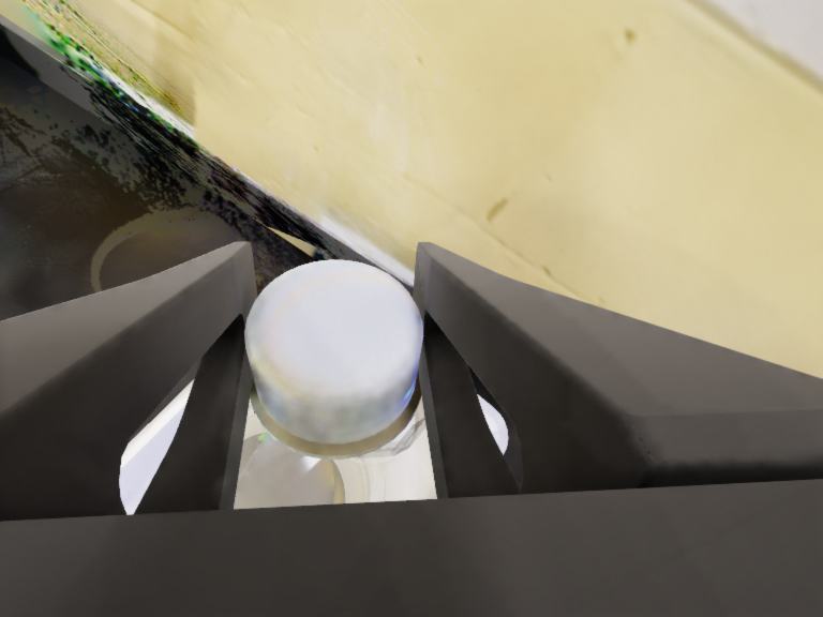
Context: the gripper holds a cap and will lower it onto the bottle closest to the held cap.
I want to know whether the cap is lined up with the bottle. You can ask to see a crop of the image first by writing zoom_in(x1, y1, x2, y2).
zoom_in(100, 210, 490, 600)
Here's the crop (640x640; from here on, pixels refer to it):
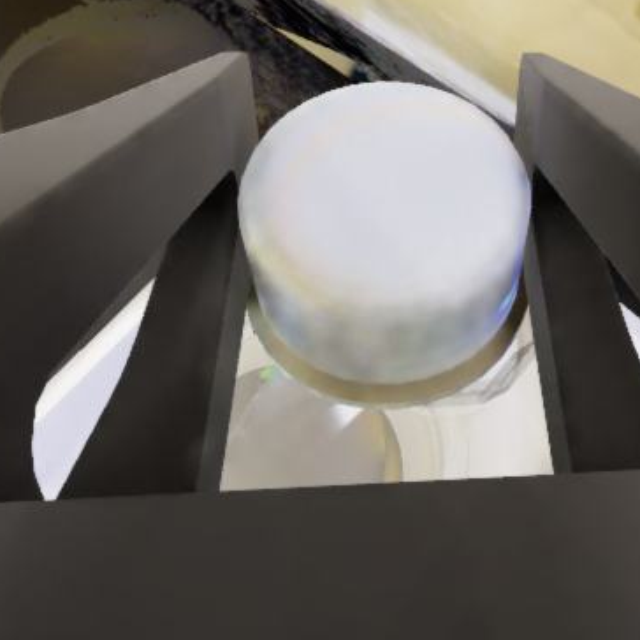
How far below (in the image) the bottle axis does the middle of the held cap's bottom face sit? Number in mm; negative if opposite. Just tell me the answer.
+4.8
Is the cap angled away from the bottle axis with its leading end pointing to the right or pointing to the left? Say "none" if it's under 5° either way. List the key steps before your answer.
Leading end at (390, 276)
10 mm back along its center line: (388, 227)
If it were straight, that would be at (407, 250)
The difference has a component of 19.8 px to the left
At about 9.24 px/mm, that's 19.8 / 9.24 = 2.1 mm
Its rear end leans asin(2.1 / 10) = 12° that way, so its leading end points to the right
Final answer: right
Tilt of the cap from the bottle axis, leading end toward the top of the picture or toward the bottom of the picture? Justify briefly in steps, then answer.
Leading end at (390, 276)
10 mm back along its center line: (388, 227)
If it were straight, that would be at (407, 250)
The difference has a component of 23.0 px toward the top of the picture
At about 8.84 px/mm, that's 23.0 / 8.84 = 2.6 mm
Its rear end leans asin(2.6 / 10) = 15° that way, so its leading end points toward the bottom of the picture
Final answer: down
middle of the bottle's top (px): (470, 310)
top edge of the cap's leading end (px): (397, 166)
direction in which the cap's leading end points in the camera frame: [-0.08, 0.63, 0.77]
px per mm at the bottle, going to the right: 6.4
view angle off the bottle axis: 21°
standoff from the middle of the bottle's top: 29.3 mm
